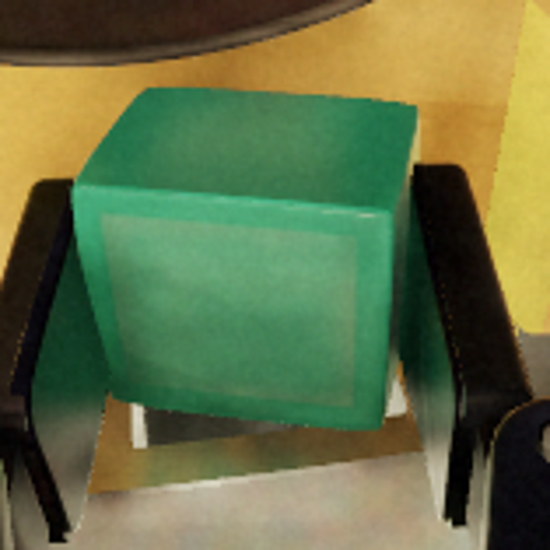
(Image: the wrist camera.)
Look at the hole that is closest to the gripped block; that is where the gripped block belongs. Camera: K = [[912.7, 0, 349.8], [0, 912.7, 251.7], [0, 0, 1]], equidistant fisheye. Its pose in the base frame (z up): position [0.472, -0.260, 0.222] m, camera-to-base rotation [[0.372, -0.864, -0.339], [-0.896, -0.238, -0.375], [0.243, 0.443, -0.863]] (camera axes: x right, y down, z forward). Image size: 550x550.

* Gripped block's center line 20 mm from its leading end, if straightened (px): (259, 223)
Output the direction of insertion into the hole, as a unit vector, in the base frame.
[-0.93, -0.37, 0.00]
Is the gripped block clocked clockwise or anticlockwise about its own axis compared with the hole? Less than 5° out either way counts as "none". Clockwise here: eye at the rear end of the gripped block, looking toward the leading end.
Clockwise
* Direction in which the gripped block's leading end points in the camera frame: [-0.04, 0.80, 0.60]
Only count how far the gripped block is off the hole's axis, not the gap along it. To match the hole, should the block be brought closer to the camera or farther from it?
Farther
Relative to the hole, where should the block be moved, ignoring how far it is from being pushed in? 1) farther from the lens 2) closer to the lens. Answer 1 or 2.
1
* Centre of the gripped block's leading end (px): (264, 362)
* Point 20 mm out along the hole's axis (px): (259, 243)
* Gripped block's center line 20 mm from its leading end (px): (261, 237)
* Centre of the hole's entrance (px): (265, 375)
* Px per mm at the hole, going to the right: 7.3
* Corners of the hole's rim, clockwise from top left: (127, 341), (372, 314), (421, 411), (133, 448)
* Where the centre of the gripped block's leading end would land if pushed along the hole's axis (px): (266, 389)
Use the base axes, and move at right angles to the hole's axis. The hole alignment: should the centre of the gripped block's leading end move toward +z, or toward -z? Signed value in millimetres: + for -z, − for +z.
+3
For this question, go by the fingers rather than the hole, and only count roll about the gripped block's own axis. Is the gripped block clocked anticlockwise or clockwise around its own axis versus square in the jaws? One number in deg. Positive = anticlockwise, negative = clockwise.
-10.1
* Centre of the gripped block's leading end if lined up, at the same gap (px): (263, 348)
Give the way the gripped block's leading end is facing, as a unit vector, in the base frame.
[-0.91, -0.38, -0.17]
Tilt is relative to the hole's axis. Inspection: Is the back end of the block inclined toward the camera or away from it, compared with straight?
The back end is inclined 9.7° toward the camera.
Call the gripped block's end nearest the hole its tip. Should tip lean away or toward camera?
toward
